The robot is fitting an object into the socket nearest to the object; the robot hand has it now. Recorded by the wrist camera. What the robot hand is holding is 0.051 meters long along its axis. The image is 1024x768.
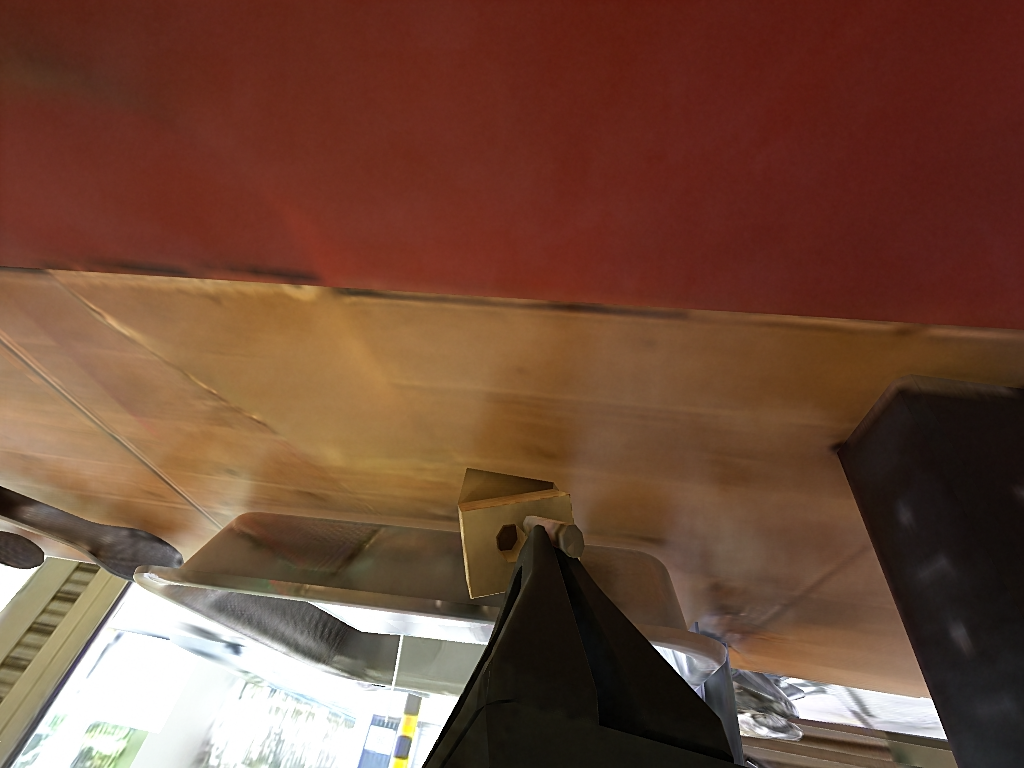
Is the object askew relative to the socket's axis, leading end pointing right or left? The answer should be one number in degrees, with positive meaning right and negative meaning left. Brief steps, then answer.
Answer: Leading end at (530, 527)
50 mm back along its center line: (574, 541)
If it were straight, that would be at (564, 553)
The difference has a component of 10.1 px right
At about 3.32 px/mm, that's 10.1 / 3.32 = 3.0 mm
Its rear end leans asin(3.0 / 50) = 3° that way, so its leading end points left
Final answer: -3
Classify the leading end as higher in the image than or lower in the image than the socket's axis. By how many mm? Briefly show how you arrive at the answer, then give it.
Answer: Leading end at (530, 527), socket at (511, 543)
Gap along the axis ≈ 5.2 mm
Pushed straight in, it lands at (528, 525)
Its miss has a component of 17.3 px up in the image
Scale that way ≈ 2.56 px/mm
Offset = 17.3 / 2.56 = 6.8 mm
Final answer: 6.8 mm higher
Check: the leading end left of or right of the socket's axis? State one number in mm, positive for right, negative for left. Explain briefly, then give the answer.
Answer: Leading end at (530, 527), socket at (511, 543)
Gap along the axis ≈ 5.2 mm
Pushed straight in, it lands at (528, 525)
Its miss has a component of 16.4 px right
Scale that way ≈ 2.42 px/mm
Offset = 16.4 / 2.42 = 6.8 mm
Final answer: 6.8
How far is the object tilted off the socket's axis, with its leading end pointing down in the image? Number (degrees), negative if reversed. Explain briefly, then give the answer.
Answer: Leading end at (530, 527)
50 mm back along its center line: (574, 541)
If it were straight, that would be at (564, 553)
The difference has a component of 12.0 px up in the image
At about 3.59 px/mm, that's 12.0 / 3.59 = 3.3 mm
Its rear end leans asin(3.3 / 50) = 4° that way, so its leading end points down in the image
Final answer: 4
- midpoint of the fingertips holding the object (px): (539, 540)
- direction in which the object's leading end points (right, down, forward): [-0.22, 0.22, 0.95]
